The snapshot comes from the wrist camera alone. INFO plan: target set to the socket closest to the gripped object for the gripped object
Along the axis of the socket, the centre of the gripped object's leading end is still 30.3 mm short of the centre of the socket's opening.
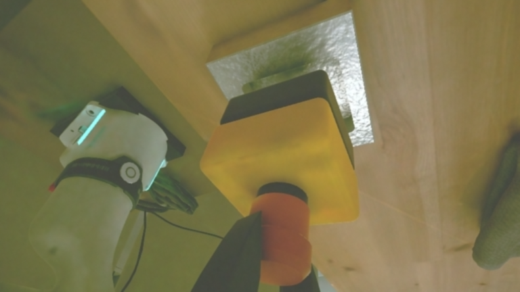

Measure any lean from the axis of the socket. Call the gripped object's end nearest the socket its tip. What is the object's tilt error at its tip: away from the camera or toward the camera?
The tip is off by 2° away from the camera.
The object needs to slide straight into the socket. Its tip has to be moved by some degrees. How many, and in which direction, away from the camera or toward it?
2 degrees, toward the camera.
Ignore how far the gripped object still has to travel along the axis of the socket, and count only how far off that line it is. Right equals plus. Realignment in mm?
6.3 mm
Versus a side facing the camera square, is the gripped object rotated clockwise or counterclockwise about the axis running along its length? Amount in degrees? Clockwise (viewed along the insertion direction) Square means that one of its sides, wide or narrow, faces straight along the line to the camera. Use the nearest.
29 deg counterclockwise
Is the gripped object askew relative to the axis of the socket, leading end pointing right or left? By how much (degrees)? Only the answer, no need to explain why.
6 deg right
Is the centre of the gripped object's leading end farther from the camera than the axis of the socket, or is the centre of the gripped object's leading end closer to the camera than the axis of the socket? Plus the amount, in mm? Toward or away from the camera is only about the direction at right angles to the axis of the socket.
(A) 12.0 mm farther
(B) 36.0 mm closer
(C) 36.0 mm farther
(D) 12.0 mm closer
D
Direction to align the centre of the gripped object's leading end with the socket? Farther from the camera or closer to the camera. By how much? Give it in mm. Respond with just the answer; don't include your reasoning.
12.0 mm farther
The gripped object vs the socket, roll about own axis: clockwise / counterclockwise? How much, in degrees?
4 deg counterclockwise
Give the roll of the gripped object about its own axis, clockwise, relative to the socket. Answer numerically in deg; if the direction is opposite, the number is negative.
-4
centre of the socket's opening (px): [300, 109]
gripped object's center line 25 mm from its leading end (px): [288, 146]
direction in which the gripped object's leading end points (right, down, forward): [0.19, -0.69, 0.69]
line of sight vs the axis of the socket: 39 deg
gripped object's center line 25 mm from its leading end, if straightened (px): [292, 147]
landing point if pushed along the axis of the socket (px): [293, 98]
